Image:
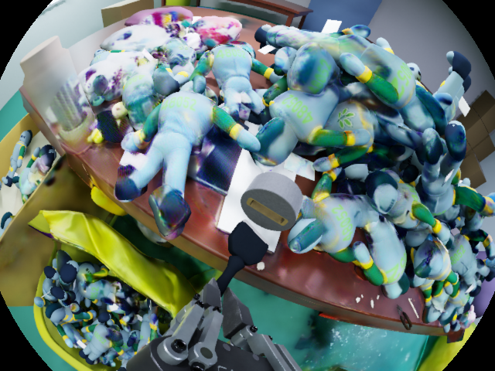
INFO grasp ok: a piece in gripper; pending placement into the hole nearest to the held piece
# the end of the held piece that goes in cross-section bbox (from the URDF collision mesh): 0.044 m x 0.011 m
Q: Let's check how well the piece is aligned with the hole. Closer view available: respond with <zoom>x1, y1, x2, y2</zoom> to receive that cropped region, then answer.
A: <zoom>160, 150, 320, 310</zoom>
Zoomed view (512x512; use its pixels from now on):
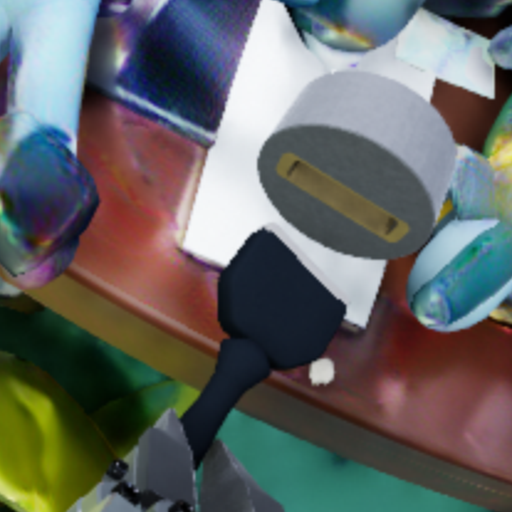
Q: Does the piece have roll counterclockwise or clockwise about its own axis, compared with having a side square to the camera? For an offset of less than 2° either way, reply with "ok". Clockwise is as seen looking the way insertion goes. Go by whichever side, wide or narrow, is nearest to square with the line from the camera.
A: clockwise
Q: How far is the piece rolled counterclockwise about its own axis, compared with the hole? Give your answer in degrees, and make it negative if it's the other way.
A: -20.6
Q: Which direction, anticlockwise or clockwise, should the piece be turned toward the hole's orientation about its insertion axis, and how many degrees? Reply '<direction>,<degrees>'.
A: anticlockwise,20.6
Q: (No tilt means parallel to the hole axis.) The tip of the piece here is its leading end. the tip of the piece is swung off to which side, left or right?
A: right
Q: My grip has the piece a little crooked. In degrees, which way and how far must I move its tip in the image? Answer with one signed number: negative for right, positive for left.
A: 4.0°
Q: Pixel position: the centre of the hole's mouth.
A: (341, 199)
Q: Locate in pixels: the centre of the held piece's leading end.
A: (307, 263)
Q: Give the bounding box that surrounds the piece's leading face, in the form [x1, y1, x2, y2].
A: [259, 219, 353, 303]
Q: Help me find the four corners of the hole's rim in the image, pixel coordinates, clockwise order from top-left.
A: (295, 158), (400, 222), (385, 237), (285, 176)
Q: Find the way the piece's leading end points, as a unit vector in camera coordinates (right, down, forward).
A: [0.50, -0.59, 0.64]
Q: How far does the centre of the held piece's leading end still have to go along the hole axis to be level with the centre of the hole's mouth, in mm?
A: 32.1 mm
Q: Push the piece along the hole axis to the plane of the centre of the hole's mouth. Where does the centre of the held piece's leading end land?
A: (341, 198)
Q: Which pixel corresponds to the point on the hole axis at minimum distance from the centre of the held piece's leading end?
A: (307, 264)
